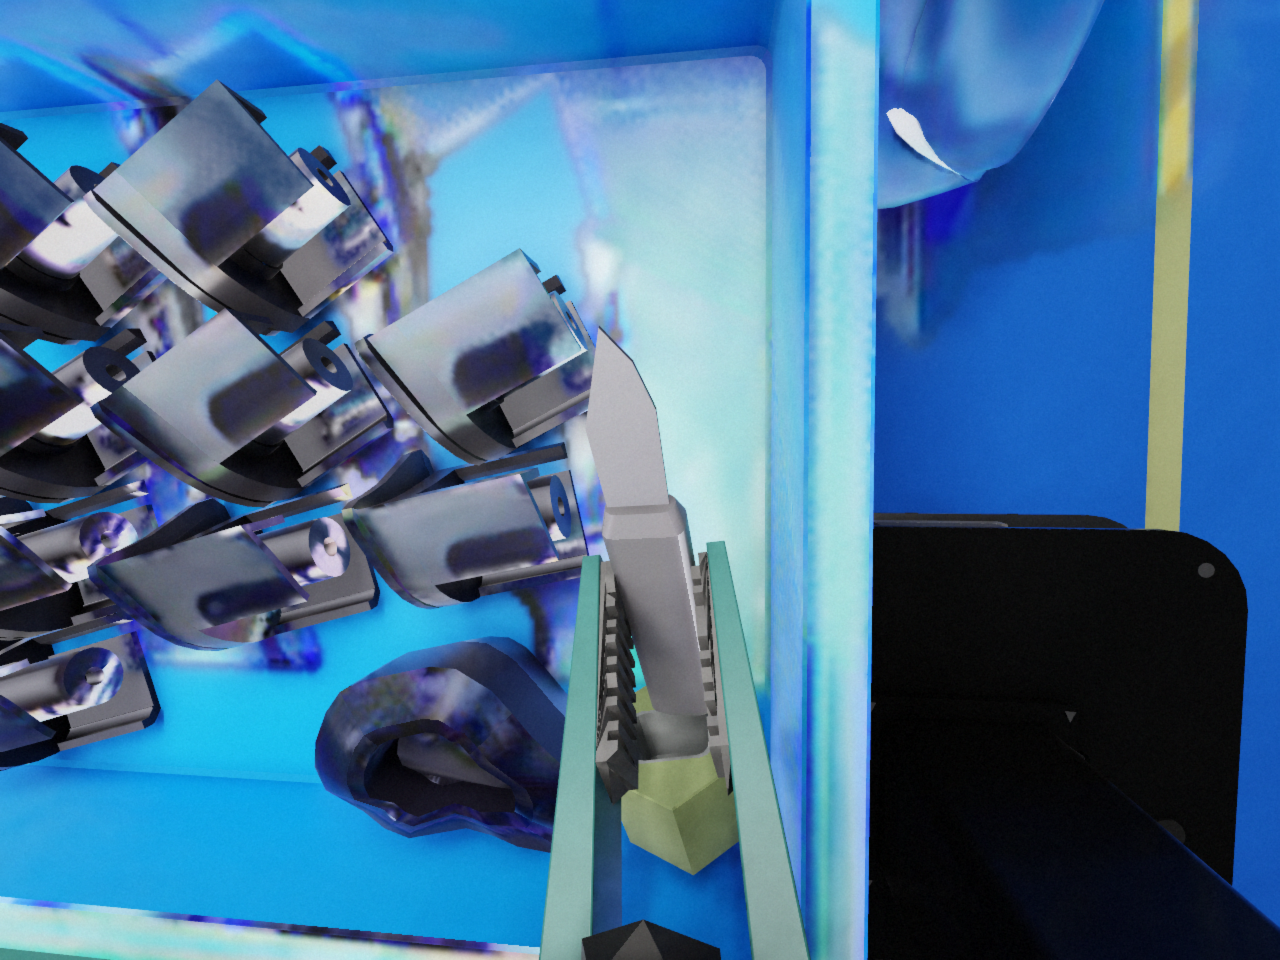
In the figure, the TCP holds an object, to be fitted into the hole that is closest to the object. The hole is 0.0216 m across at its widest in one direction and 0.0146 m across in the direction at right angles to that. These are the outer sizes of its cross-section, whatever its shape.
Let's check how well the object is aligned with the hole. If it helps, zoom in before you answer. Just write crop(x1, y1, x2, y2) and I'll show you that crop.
crop(550, 490, 840, 780)
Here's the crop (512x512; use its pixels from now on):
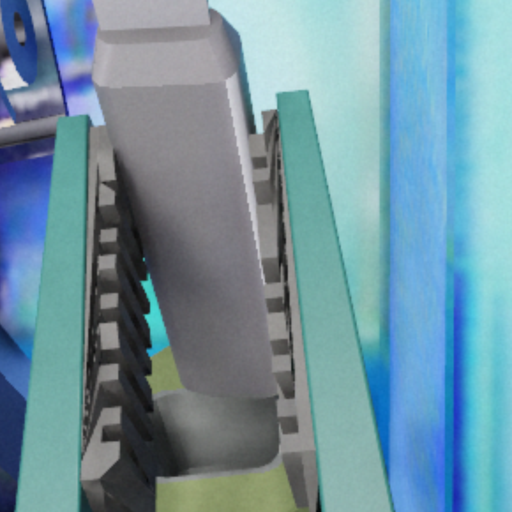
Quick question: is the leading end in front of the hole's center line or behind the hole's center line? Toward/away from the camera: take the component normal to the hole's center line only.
behind
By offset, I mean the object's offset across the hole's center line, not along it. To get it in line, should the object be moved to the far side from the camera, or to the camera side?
To the camera side, 5.3 mm.
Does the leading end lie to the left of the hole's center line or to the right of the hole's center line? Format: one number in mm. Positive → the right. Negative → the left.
6.8
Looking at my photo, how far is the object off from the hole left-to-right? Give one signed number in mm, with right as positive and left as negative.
+6.8 mm
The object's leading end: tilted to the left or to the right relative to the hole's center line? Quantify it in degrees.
left, 1°
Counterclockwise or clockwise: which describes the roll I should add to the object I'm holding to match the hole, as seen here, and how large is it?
Counterclockwise, 7°.
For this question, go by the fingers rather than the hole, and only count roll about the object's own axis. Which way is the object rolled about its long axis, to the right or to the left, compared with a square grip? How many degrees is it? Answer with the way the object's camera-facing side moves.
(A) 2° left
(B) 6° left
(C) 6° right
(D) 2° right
B
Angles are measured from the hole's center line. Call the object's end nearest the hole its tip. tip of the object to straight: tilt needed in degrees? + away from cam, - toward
-5°
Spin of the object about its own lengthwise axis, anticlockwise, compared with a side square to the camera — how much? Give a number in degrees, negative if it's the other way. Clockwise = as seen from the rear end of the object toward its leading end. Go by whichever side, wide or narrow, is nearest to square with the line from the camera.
-15
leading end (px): [240, 374]
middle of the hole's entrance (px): [210, 429]
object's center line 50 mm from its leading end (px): [193, 170]
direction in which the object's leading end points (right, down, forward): [0.17, 0.77, 0.62]
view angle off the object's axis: 31°
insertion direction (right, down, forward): [0.20, 0.82, 0.54]
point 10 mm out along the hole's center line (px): [199, 391]
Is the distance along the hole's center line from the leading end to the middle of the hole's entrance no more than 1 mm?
no
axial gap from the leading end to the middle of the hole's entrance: 4.1 mm
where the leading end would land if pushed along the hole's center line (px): [243, 390]
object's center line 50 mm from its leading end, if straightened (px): [182, 147]
